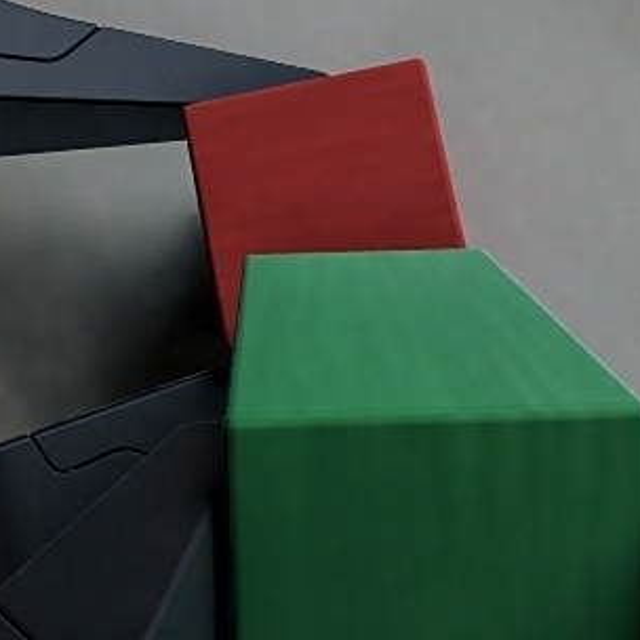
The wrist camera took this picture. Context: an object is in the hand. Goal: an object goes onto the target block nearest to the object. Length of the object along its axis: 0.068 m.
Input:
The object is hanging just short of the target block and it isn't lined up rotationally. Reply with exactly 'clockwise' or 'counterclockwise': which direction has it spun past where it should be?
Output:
clockwise
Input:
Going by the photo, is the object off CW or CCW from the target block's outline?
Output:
It's off 10.1° CW.
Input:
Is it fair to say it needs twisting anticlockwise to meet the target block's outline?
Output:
Yes
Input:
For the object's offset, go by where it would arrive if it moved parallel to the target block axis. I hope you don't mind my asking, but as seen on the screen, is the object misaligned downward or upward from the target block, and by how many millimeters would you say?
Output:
Downward, 20.6 mm
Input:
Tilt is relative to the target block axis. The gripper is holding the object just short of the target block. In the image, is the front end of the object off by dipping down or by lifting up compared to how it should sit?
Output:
up
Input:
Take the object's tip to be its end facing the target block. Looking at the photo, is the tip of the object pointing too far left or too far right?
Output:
It's pointing too far left.
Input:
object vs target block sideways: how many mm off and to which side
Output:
5.2 mm, right
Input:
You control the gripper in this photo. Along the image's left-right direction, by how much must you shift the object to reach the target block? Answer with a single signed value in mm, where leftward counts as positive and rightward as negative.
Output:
+5.2 mm
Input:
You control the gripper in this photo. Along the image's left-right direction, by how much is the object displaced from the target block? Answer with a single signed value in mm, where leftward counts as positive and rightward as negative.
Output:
-5.2 mm
